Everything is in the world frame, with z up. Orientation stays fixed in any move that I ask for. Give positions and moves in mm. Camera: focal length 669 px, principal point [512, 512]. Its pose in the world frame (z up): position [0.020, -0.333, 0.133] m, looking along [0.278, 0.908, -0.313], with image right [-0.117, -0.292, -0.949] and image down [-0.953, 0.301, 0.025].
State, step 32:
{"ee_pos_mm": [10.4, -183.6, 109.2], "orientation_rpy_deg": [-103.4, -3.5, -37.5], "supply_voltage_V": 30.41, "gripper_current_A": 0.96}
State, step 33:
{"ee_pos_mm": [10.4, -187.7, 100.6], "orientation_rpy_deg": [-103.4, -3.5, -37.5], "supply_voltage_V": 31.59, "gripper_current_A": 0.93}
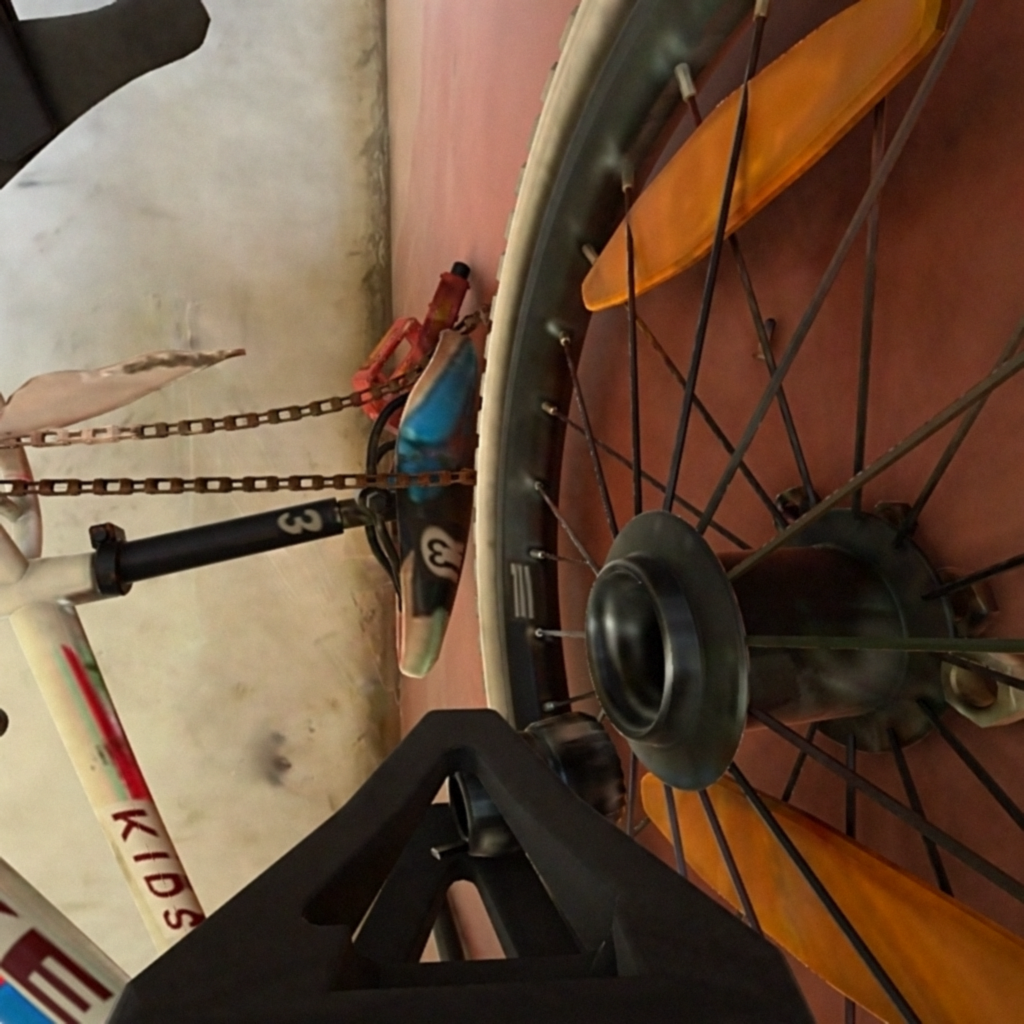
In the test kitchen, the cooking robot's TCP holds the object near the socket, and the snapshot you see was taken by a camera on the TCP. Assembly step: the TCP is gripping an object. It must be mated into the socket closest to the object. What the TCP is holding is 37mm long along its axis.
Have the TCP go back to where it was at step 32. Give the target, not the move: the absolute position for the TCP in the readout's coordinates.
[10.4, -183.6, 109.2]
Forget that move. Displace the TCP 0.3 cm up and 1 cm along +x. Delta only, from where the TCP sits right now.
[10.0, 0.0, 3.0]
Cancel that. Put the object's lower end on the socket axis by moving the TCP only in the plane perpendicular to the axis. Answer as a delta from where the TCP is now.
[22.9, -4.6, 0.0]
